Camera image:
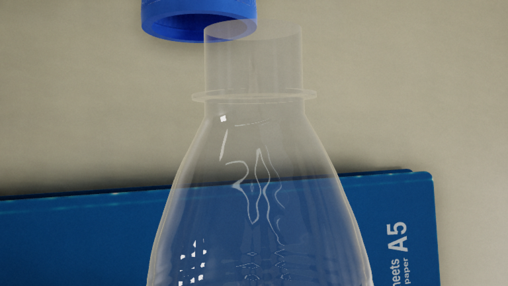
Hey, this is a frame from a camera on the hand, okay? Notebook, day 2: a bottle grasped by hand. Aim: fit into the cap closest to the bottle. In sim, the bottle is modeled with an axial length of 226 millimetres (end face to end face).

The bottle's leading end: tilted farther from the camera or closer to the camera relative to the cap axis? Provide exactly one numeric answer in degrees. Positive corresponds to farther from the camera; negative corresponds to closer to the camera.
-3

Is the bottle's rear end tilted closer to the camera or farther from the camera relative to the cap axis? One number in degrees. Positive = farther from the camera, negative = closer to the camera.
3

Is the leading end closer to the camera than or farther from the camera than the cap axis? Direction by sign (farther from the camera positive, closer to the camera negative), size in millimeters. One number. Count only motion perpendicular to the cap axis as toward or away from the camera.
-9

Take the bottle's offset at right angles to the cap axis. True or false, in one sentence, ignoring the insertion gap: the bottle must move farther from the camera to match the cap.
True, it must move farther from the camera.

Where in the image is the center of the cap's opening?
[200, 28]

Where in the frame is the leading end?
[252, 30]

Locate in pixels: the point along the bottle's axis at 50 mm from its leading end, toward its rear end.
[257, 224]

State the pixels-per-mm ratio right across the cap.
3.7

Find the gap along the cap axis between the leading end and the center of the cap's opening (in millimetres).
3 mm

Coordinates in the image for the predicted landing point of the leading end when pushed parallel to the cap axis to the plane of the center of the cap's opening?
[252, 17]

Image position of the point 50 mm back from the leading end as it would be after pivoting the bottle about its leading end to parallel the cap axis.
[257, 226]
